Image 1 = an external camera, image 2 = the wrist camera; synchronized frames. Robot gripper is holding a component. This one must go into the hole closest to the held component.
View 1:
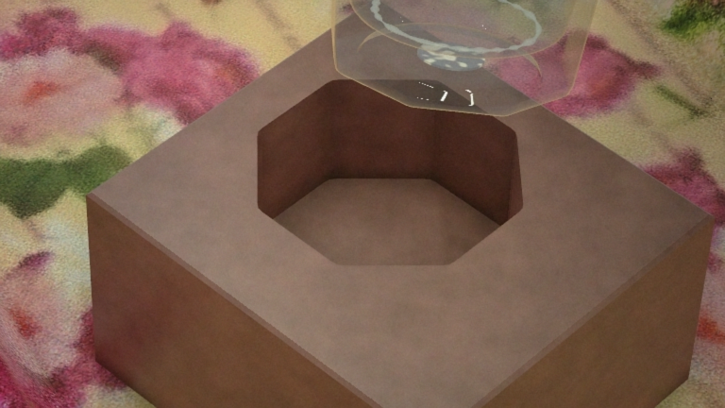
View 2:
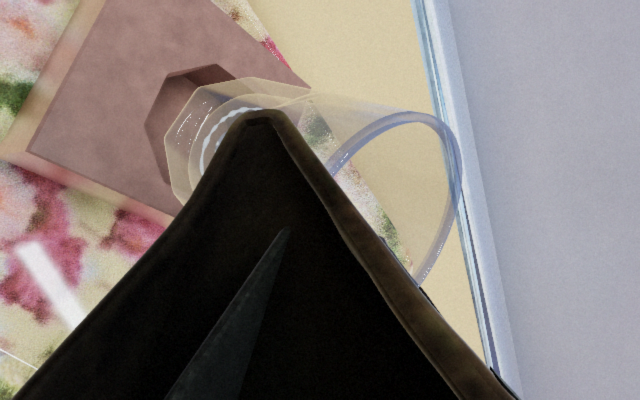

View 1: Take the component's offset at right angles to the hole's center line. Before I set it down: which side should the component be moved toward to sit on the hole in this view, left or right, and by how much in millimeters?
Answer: Left, 10.7 millimeters

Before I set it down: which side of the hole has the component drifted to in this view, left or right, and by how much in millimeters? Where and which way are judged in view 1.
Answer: Right, 10.7 millimeters

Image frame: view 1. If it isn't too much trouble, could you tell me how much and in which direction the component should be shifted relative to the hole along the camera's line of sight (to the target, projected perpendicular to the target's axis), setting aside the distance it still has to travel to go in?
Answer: 3.5 mm toward the camera

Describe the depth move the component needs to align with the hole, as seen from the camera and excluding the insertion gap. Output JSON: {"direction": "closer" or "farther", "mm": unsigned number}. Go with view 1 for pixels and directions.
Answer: {"direction": "closer", "mm": 3.5}

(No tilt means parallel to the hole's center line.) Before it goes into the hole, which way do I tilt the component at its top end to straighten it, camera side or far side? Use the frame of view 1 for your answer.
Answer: Camera side

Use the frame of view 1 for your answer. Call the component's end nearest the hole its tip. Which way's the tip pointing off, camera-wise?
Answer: Toward the camera.

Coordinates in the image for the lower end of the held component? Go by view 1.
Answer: (449, 67)

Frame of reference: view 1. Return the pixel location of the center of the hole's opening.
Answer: (388, 169)

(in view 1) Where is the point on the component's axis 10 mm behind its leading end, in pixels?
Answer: (456, 20)

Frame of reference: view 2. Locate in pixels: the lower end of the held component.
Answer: (228, 145)

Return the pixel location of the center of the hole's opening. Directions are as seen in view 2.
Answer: (213, 134)

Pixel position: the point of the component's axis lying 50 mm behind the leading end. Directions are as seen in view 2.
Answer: (324, 204)

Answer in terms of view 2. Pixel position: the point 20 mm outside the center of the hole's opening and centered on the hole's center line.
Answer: (242, 131)

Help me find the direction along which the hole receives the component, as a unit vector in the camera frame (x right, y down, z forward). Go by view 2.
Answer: [-0.70, -0.04, 0.71]

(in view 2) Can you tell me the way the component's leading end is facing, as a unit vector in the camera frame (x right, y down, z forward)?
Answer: [-0.66, -0.40, 0.64]

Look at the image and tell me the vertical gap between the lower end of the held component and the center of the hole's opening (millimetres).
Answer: 25.0 mm

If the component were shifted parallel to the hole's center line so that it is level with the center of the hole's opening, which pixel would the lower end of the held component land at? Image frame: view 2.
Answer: (192, 148)

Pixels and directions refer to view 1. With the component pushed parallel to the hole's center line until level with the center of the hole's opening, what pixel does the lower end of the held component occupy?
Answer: (442, 160)

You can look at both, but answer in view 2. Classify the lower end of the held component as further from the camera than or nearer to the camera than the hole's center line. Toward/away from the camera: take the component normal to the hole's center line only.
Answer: Nearer

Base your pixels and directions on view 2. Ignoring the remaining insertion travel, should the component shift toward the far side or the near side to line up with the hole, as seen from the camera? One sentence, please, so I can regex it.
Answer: It should shift toward the far side.
